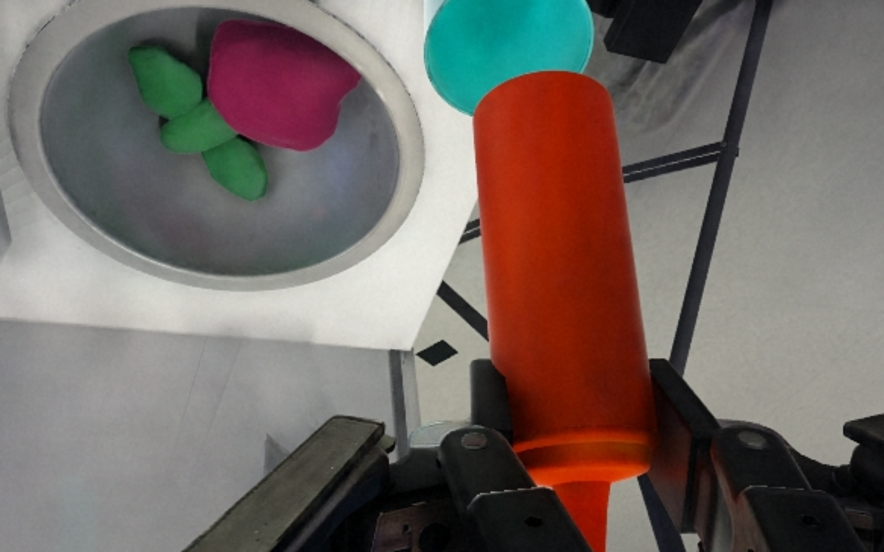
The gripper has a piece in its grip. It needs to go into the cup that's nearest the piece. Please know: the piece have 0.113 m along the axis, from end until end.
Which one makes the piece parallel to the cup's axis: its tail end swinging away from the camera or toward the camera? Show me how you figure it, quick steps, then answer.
If it were straight, the piece would be seen about 39° from end-on
It's seen about 55° from end-on
Its tail end leans 55 - 39 = 16° away from the camera, so its leading end points toward the camera
=> toward
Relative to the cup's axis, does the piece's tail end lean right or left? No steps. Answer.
left
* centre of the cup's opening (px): (509, 50)
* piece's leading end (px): (541, 113)
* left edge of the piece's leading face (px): (474, 126)
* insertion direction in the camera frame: [-0.11, -0.78, 0.62]
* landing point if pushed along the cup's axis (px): (521, 48)
